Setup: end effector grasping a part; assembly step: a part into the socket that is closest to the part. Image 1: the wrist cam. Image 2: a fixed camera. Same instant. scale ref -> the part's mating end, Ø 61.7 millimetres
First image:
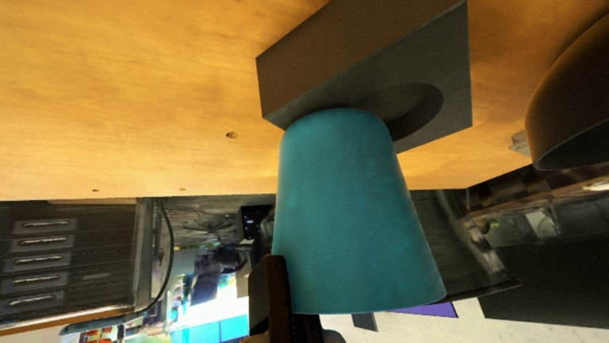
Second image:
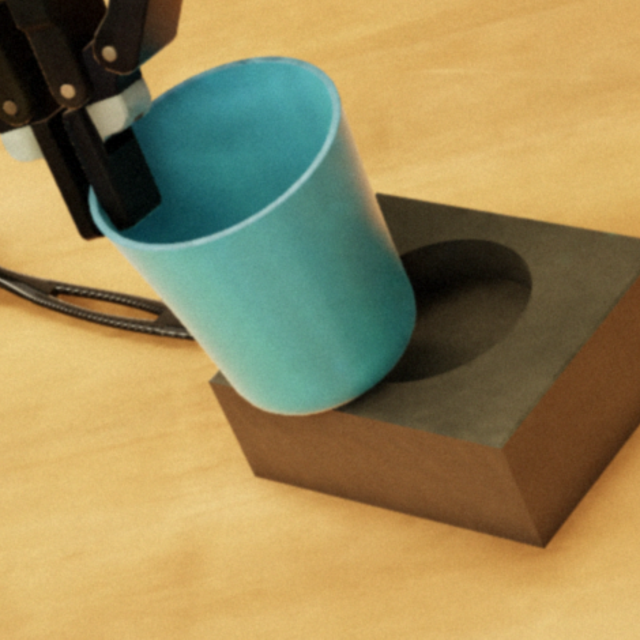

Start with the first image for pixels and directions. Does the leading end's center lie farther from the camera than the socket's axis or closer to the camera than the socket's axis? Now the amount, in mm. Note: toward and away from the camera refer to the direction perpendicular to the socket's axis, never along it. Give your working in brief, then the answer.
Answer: The first image: leading end at (331, 133), socket at (384, 122)
The second image: leading end at (330, 349), socket at (429, 309)
Let g be the gap along the axis, d the offset away from the first image's camera, and s the offset to the right in the first image
s ≈ -29.8 mm
In the first image it looks -4.2 mm out along the axis: 0.88 g + 0.46 d + 0.05 s = -4.2
In the second image it looks 0.8 mm out along the axis: 0.81 g - 0.53 d + 0.24 s = 0.8
Solving: g = 2.6 mm, d = -11.0 mm
Answer: closer, 11.0 mm
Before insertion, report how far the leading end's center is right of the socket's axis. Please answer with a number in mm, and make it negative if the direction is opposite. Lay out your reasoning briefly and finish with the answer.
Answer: Leading end at (331, 133), socket at (384, 122)
Gap along the axis ≈ 2.8 mm
Pushed straight in, it lands at (330, 128)
Its miss has a component of 53.4 px left
Scale that way ≈ 1.79 px/mm
Offset = 53.4 / 1.79 = 29.8 mm
Answer: -29.8
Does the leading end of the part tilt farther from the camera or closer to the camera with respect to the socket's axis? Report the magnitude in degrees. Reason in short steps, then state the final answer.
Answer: If it were straight, the part would be seen about 61° from end-on
It's seen about 63° from end-on
Its tail end leans 63 - 61 = 2° farther from the camera, so its leading end points closer to the camera
Answer: closer, 2°
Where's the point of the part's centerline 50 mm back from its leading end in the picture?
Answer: (342, 221)
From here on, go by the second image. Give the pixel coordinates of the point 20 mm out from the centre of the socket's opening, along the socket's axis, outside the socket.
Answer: (407, 258)
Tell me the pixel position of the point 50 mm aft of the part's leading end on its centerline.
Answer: (261, 232)
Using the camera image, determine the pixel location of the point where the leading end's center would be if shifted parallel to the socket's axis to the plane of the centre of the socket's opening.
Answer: (333, 356)
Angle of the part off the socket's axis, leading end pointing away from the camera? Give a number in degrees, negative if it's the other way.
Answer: 3
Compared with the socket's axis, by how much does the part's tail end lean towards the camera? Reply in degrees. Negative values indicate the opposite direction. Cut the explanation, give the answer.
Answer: 3
